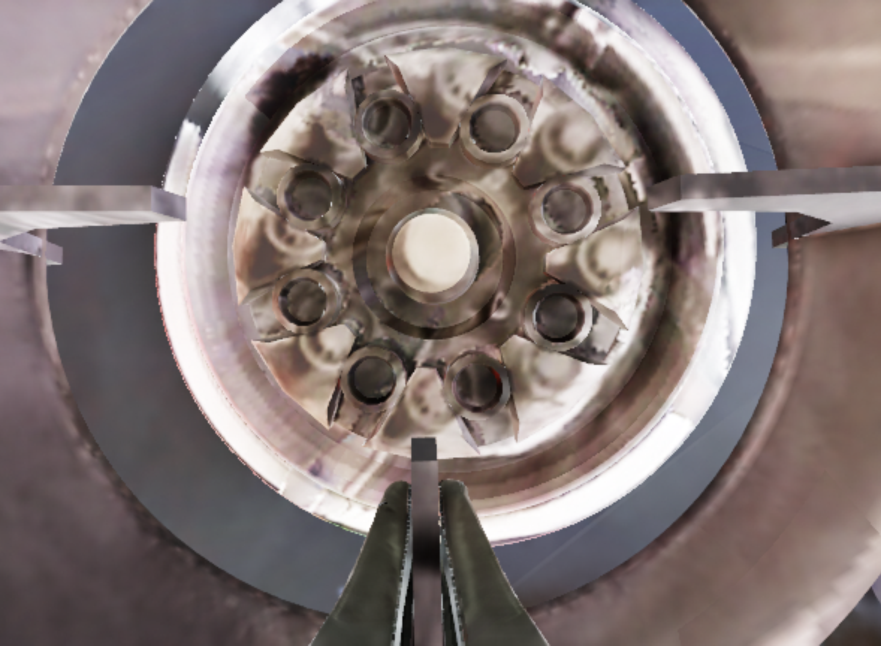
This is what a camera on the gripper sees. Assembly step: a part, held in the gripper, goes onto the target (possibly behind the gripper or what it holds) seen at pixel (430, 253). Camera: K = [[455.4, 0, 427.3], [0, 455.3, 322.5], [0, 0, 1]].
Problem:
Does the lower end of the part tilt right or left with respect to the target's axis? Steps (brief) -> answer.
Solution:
Lower end at (419, 249)
50 mm back along its center line: (417, 190)
If it were straight, that would be at (399, 215)
The difference has a component of 18.1 px right
At about 5.47 px/mm, that's 18.1 / 5.47 = 3.3 mm
Its tail end leans asin(3.3 / 50) = 4° that way, so its lower end points left
Final answer: Left

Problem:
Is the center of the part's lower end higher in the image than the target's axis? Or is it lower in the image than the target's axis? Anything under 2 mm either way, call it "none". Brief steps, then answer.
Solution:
Lower end at (419, 249), target at (430, 253)
Gap along the axis ≈ 18.9 mm
Pushed straight on, it lands at (424, 256)
Its miss has a component of 2.8 px down in the image
Scale that way ≈ 3.02 px/mm
Offset = 2.8 / 3.02 = 0.9 mm
Final answer: none

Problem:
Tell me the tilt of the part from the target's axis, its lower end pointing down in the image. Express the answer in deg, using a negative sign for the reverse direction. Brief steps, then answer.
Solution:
Lower end at (419, 249)
50 mm back along its center line: (417, 190)
If it were straight, that would be at (399, 215)
The difference has a component of 25.2 px up in the image
At about 5.54 px/mm, that's 25.2 / 5.54 = 4.5 mm
Its tail end leans asin(4.5 / 50) = 5° that way, so its lower end points down in the image
Final answer: +5

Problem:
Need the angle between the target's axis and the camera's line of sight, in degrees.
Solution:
7 deg

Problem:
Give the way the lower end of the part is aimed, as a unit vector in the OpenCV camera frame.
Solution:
[-0.01, 0.05, 1.00]

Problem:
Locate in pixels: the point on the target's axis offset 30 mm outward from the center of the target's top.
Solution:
(425, 240)

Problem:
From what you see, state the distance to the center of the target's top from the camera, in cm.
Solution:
15.3 cm
